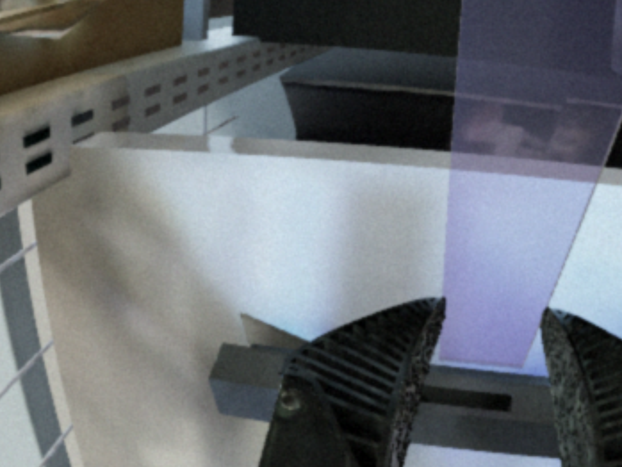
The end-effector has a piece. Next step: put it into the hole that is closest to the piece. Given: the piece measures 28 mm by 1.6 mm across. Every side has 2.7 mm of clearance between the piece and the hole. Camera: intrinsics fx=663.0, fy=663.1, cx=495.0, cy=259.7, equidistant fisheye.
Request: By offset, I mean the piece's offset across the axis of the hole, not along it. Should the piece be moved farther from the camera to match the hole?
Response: No
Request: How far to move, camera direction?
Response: 12 mm toward the camera.
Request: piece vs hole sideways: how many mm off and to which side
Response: 4 mm, right
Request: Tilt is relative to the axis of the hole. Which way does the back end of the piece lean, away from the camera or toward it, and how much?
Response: Toward the camera, 19.1 degrees.
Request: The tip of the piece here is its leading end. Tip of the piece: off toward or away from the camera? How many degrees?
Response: Away, 19.1°
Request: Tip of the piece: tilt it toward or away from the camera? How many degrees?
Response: Toward, 19.1°
